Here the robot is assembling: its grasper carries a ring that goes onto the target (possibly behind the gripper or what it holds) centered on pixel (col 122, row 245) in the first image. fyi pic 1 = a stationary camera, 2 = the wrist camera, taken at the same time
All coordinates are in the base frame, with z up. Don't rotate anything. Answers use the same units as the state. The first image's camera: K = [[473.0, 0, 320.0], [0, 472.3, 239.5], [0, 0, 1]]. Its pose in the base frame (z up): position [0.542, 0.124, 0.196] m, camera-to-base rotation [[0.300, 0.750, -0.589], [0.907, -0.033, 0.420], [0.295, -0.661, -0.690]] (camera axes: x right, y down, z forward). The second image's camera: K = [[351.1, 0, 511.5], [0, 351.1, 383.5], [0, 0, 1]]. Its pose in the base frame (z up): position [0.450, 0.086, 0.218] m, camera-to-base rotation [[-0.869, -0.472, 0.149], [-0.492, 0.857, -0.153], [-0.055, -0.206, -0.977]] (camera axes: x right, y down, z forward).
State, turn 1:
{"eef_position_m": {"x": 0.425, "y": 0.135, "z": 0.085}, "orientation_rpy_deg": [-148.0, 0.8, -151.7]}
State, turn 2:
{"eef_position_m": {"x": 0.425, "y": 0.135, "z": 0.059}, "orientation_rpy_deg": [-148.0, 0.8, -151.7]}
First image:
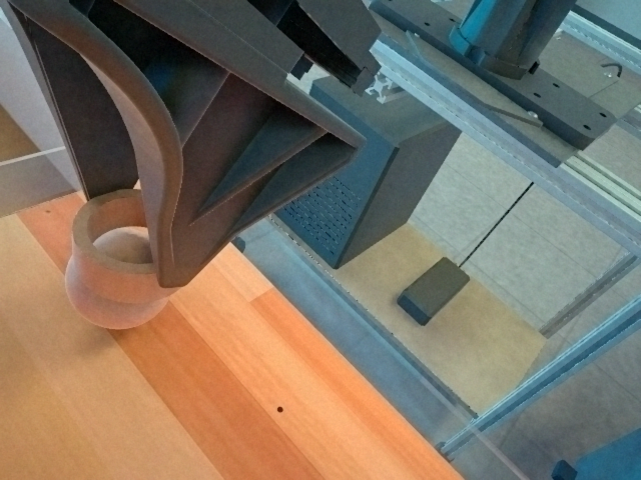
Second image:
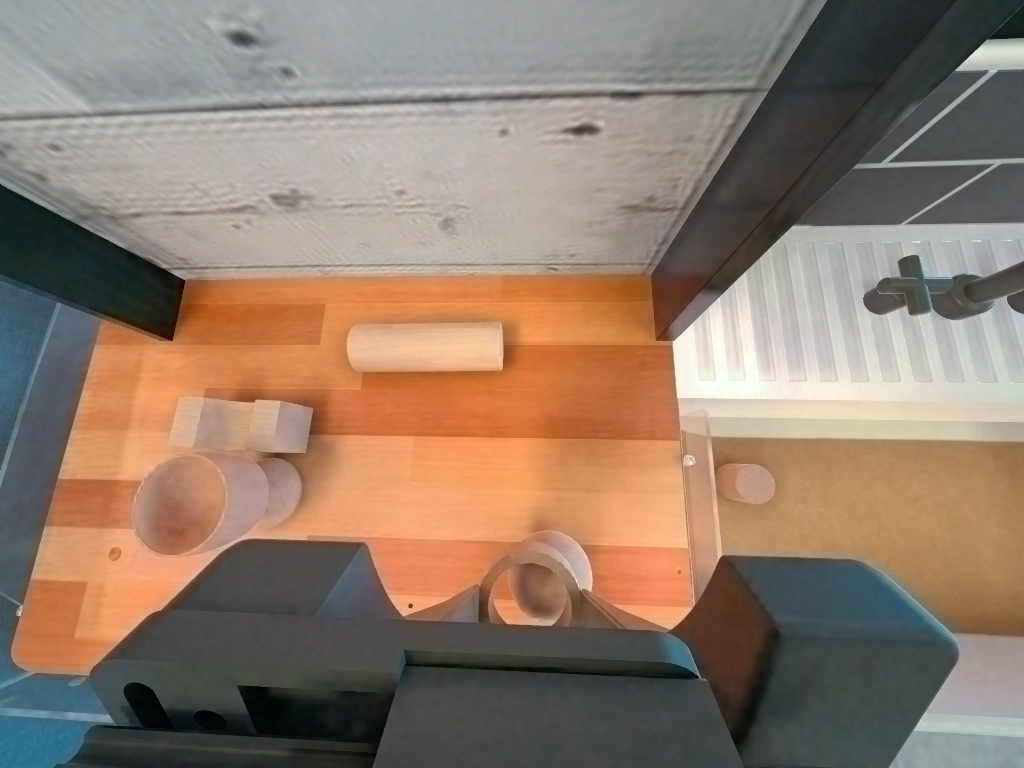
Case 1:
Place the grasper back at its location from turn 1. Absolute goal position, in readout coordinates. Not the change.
{"x": 0.425, "y": 0.135, "z": 0.085}
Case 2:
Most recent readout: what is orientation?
[-148.0, 0.8, -151.7]
